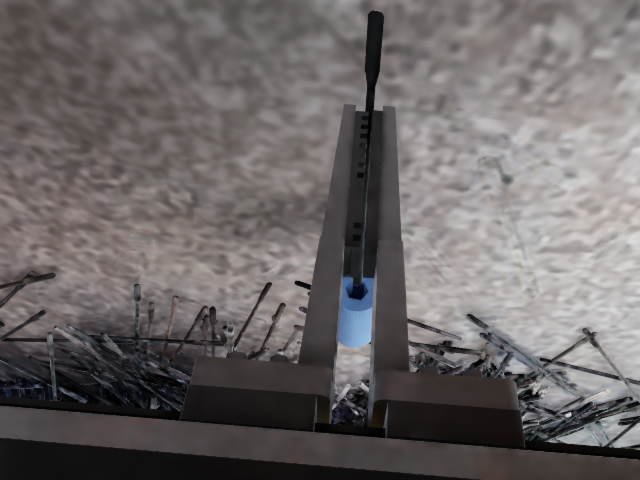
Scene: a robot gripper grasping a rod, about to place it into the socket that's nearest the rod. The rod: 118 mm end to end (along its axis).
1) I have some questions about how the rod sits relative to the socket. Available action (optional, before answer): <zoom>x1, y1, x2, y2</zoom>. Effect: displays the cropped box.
<zoom>300, 240, 400, 340</zoom>
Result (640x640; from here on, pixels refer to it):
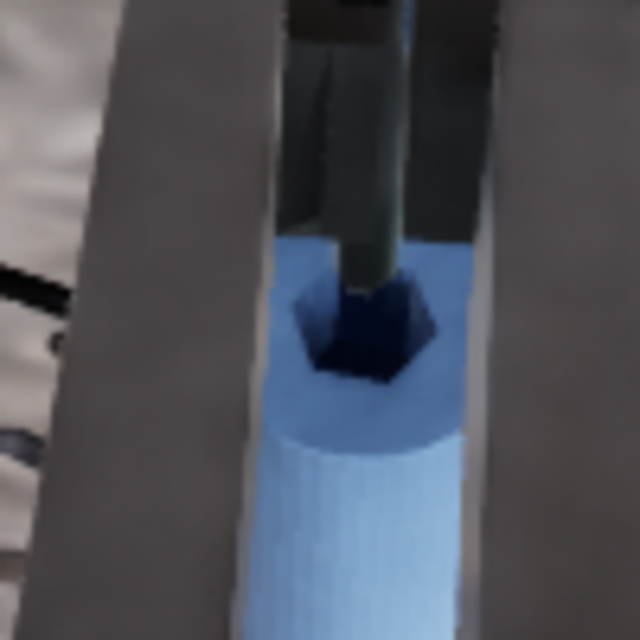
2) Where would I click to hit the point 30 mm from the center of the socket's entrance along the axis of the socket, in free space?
(383, 56)
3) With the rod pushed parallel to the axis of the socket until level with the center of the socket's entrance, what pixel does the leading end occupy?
(356, 367)
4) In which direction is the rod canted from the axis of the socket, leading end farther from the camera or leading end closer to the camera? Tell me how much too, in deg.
Hard to tell from this view: somewhere between 29 deg closer and 15 deg farther. I'd look again from closer, or from another side.
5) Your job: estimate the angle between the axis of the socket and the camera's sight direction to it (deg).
31
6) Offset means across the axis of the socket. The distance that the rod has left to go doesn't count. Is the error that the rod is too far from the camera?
No
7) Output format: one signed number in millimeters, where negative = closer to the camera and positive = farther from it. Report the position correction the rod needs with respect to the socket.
4
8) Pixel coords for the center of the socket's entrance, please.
(363, 320)
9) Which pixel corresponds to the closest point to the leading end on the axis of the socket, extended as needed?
(370, 235)
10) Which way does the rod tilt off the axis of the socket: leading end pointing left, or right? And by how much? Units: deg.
Hard to tell from this view: probably between 6 deg left and 39 deg right. A closer look or another angle would help.
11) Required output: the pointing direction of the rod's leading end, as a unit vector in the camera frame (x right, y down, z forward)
[0.00, 0.65, 0.76]
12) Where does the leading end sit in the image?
(362, 283)
